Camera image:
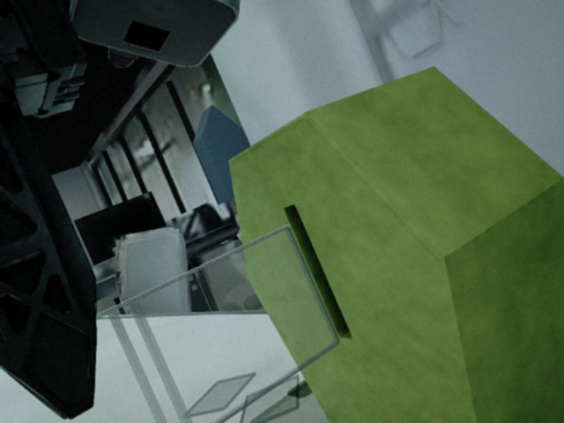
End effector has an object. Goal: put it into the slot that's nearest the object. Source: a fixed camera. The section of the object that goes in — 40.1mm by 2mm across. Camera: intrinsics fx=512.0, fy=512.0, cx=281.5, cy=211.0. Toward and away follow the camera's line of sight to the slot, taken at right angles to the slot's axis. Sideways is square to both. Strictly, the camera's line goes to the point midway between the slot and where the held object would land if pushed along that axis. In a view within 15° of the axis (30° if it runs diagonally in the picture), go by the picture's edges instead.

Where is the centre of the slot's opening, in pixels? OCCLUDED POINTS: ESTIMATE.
[317, 272]
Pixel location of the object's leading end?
[313, 284]
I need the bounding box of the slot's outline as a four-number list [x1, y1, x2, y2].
[283, 204, 353, 338]
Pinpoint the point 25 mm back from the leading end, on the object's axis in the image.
[247, 321]
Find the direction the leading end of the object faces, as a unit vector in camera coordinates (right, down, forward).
[0.78, -0.35, 0.52]
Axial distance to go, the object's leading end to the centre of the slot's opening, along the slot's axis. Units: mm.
3.0 mm
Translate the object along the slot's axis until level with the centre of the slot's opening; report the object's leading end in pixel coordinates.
[320, 279]
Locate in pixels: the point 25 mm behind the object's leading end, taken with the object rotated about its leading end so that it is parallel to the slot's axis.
[247, 322]
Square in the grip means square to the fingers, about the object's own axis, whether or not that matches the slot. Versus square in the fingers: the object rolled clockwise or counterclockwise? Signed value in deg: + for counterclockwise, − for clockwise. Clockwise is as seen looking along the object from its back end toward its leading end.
+1
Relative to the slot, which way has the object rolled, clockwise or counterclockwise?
counterclockwise
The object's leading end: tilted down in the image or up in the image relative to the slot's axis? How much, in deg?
1° down
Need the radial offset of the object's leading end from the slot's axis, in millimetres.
2.5
